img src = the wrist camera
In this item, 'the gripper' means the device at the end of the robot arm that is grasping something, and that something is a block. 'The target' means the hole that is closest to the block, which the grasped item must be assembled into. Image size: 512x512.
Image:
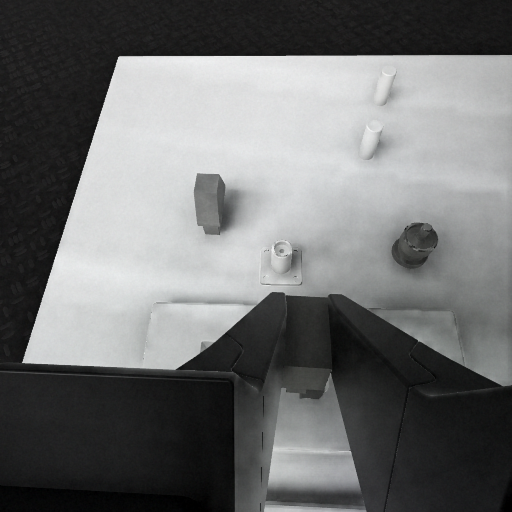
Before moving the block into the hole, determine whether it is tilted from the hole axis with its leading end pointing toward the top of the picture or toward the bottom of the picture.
down
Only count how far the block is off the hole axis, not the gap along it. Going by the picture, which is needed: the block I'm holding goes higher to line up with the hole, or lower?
higher
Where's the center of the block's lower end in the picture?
(299, 367)
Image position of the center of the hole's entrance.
(313, 371)
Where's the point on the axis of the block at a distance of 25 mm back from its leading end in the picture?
(306, 331)
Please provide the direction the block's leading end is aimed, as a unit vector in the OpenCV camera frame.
[0.01, 0.62, 0.79]
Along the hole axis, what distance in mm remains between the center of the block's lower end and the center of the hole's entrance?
Unclear from nearly end-on: about 3 to 18 mm. A side view would settle it.
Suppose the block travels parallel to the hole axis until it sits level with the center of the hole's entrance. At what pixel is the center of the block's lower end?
(296, 375)
